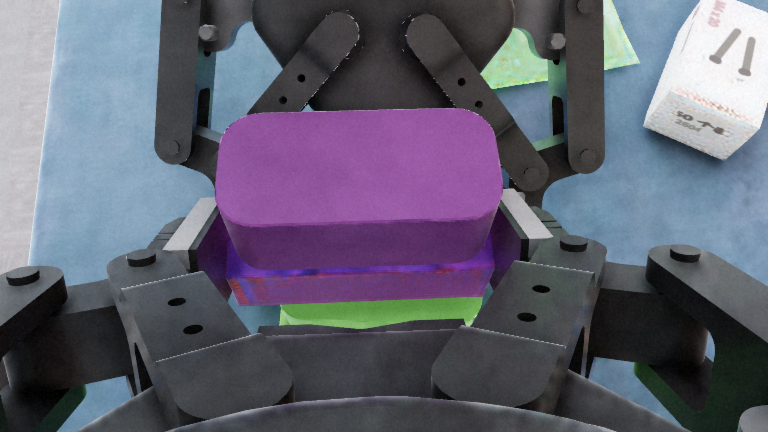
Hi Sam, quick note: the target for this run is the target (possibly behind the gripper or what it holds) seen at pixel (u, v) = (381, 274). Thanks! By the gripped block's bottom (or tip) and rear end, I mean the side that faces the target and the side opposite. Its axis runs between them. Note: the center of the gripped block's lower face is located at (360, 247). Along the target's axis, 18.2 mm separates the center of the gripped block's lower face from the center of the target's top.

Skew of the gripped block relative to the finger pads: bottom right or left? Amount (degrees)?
0 degrees
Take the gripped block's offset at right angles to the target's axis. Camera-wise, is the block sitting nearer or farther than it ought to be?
farther
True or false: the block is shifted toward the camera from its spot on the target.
False
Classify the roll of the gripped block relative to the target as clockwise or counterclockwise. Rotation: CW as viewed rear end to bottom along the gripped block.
counterclockwise
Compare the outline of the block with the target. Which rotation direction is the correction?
Clockwise
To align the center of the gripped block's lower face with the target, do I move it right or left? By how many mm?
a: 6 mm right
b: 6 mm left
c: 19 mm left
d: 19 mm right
a
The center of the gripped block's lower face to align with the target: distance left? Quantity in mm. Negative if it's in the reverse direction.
-6
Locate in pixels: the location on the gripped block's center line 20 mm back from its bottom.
(359, 212)
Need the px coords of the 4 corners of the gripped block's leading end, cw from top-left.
(245, 200), (471, 193), (484, 298), (238, 307)
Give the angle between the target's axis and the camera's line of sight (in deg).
17
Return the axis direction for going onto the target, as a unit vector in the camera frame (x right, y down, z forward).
[-0.02, 0.39, 0.92]
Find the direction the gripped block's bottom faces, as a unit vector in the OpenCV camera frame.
[-0.02, 0.48, 0.88]
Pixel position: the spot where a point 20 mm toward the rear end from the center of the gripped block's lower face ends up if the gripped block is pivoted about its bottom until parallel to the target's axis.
(359, 219)
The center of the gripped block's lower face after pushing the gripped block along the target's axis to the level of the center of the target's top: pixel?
(361, 268)
